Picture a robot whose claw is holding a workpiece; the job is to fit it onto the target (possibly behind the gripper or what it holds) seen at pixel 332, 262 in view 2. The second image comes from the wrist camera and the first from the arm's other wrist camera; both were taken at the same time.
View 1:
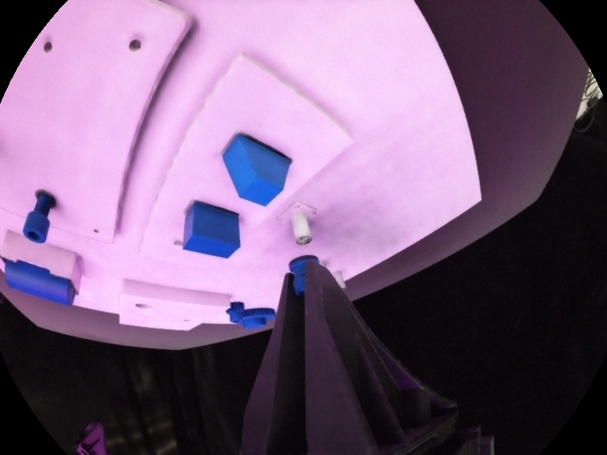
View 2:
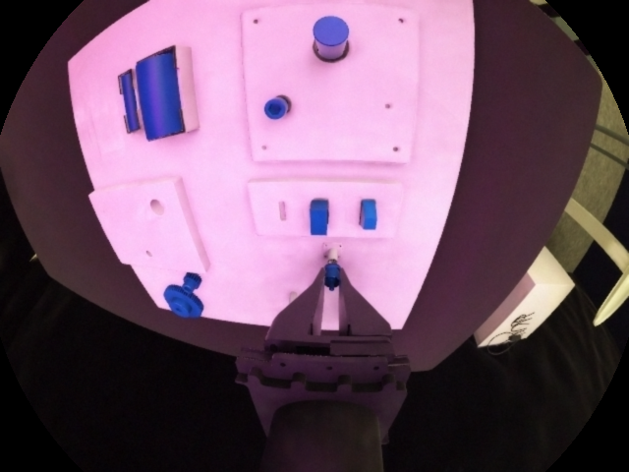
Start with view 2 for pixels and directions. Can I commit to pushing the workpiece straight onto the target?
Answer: No. Shift the workpiece 4.0 mm farther from the camera. Then push it straight on.
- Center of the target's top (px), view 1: (304,241)
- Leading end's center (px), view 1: (303,261)
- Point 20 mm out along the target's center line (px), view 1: (313,278)
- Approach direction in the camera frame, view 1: [-0.21, -0.83, 0.52]
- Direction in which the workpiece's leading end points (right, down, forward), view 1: [-0.21, -0.84, 0.50]
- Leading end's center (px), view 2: (332,268)
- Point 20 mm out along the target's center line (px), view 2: (332,279)
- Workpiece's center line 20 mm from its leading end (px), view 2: (331,287)
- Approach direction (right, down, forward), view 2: [0.07, -0.59, 0.81]
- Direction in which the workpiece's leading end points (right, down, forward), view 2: [0.08, -0.59, 0.80]
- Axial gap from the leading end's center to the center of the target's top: 11.8 mm
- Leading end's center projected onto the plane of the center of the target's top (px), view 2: (332,259)
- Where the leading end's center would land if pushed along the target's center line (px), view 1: (298,239)
